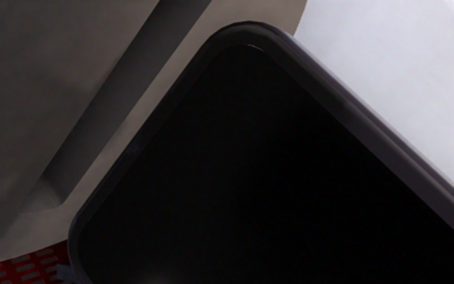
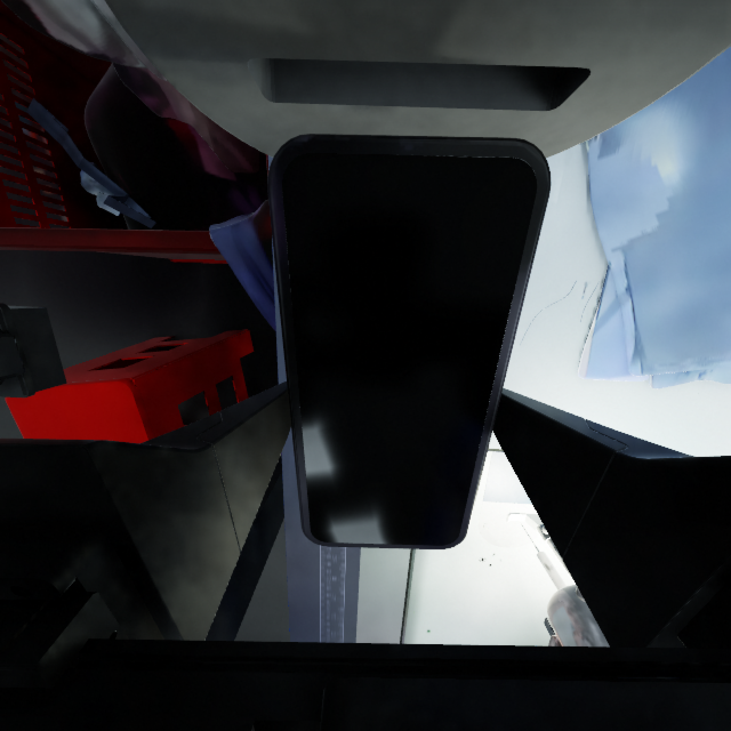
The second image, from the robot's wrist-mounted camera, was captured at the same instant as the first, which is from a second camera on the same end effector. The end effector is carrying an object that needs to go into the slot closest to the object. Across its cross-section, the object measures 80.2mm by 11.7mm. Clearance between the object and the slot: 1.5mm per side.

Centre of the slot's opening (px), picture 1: [114, 102]
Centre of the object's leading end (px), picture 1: [144, 134]
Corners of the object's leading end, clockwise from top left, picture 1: [215, 20], [238, 28], [92, 218], [61, 228]
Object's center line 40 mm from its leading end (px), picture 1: [257, 263]
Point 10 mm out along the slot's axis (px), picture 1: [136, 131]
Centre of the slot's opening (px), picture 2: [413, 87]
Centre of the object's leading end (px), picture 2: [409, 141]
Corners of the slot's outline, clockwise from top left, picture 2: [242, 57], [598, 67], [554, 111], [266, 102]
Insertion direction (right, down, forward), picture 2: [0.04, -0.96, -0.26]
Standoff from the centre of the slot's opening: 11.2 mm
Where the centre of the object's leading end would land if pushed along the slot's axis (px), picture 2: [413, 92]
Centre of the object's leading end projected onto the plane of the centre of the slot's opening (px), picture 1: [120, 103]
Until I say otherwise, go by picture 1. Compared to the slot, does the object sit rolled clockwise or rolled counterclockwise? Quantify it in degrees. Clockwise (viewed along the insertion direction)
Clockwise, 1°
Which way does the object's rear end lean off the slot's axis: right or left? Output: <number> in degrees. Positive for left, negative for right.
-4
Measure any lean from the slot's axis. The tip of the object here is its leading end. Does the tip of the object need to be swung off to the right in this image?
Yes.
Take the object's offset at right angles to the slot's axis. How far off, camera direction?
1.4 mm too far from the camera.
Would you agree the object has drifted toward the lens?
No
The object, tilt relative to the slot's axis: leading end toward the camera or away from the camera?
Toward
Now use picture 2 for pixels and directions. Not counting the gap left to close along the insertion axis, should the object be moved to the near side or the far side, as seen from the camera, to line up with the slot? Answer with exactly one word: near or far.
near
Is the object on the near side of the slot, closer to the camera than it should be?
No
